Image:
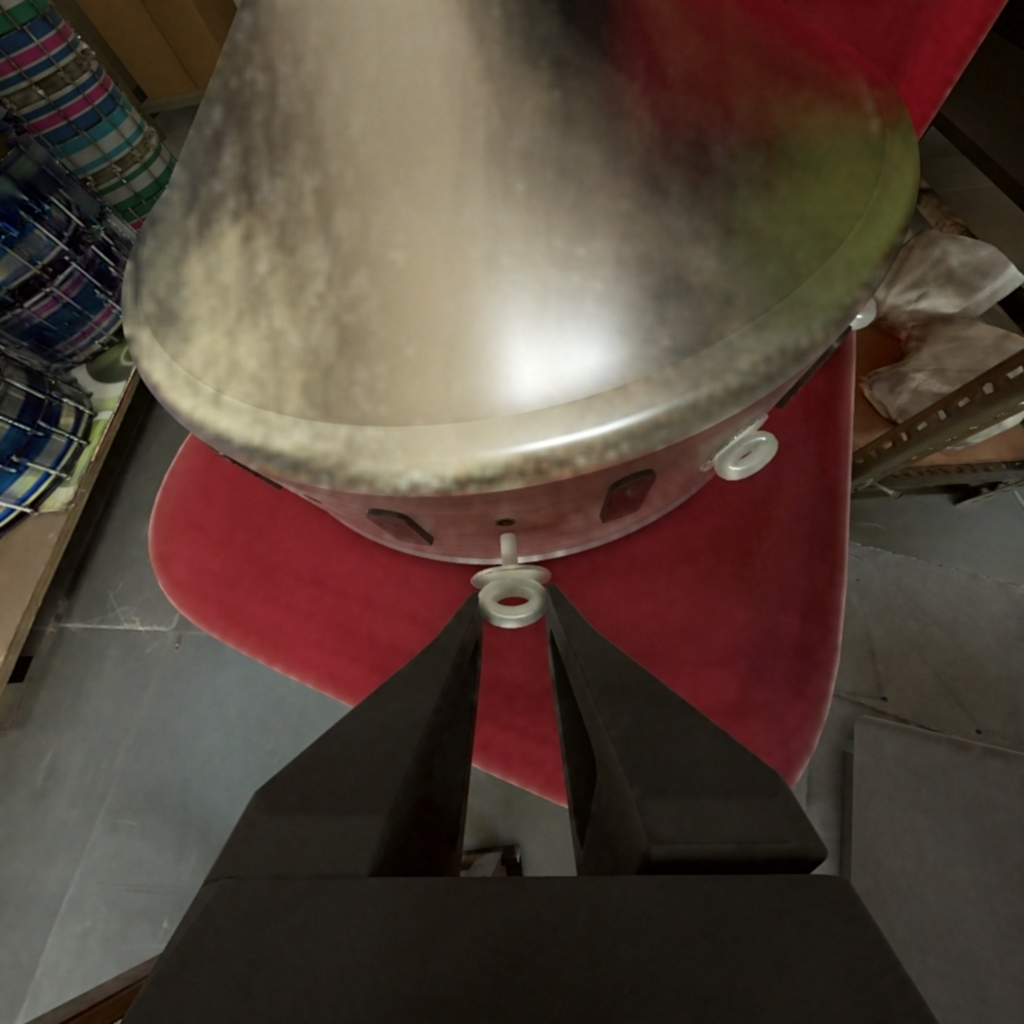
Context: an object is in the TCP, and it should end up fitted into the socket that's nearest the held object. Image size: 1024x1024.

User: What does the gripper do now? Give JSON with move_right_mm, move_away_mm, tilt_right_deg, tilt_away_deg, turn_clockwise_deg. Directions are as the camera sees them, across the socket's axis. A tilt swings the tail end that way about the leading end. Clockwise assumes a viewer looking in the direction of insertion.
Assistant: {"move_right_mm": -0.5, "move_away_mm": -0.4, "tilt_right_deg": 0, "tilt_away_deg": 5, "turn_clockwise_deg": 0}
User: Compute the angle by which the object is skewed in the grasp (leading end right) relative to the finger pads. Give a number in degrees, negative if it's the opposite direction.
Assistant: -4
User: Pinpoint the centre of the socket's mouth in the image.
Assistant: (505, 523)
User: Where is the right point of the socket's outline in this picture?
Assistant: (514, 522)
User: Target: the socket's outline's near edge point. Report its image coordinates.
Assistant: (505, 520)
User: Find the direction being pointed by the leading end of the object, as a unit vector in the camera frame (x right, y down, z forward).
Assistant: [-0.08, -0.89, 0.45]
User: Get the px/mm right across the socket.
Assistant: 2.7
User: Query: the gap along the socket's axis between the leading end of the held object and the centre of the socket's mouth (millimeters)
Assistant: 5
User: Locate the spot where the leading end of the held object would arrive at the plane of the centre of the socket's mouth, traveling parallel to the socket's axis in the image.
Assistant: (507, 523)
